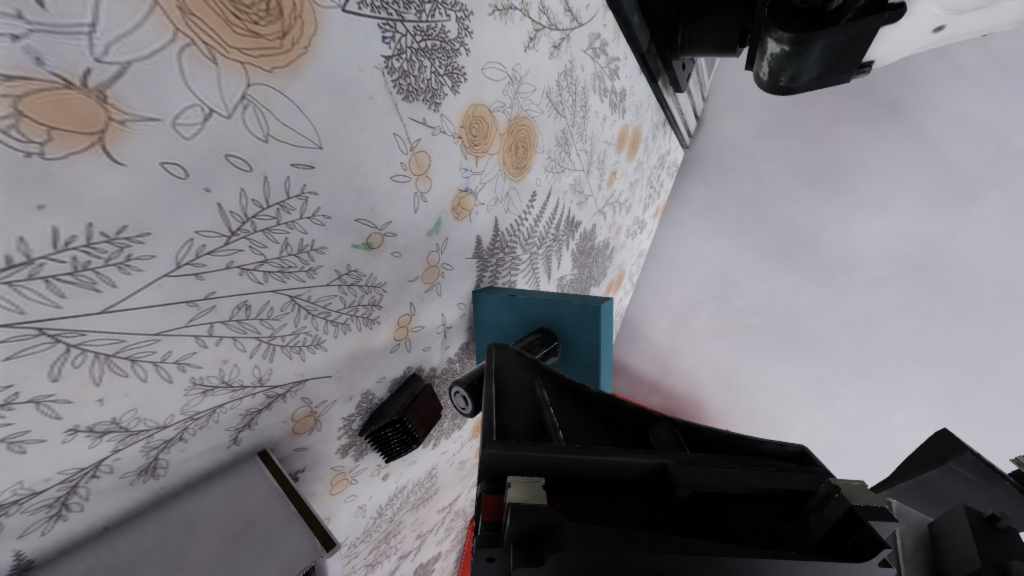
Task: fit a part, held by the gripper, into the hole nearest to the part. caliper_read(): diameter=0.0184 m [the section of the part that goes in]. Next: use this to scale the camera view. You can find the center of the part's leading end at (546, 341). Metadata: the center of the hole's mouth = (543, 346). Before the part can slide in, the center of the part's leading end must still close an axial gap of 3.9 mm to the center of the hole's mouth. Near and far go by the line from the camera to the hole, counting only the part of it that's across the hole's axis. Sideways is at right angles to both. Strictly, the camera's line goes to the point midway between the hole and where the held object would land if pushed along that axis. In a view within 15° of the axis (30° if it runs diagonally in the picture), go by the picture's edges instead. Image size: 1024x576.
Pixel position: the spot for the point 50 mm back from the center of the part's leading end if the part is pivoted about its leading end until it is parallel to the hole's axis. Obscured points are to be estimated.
(493, 373)
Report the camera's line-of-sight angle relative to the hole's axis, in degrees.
36°
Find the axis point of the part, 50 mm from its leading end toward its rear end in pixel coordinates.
(486, 382)
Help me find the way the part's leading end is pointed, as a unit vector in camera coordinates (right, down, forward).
[0.64, -0.28, 0.71]
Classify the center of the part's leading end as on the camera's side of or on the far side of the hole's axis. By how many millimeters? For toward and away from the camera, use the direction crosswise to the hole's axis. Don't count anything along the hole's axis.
camera's side, 6.6 mm
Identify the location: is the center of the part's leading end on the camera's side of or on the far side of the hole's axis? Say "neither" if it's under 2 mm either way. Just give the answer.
camera's side
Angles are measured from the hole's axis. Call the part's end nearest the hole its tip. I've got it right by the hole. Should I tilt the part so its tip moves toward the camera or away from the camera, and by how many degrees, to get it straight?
Tip away from the camera, 9°
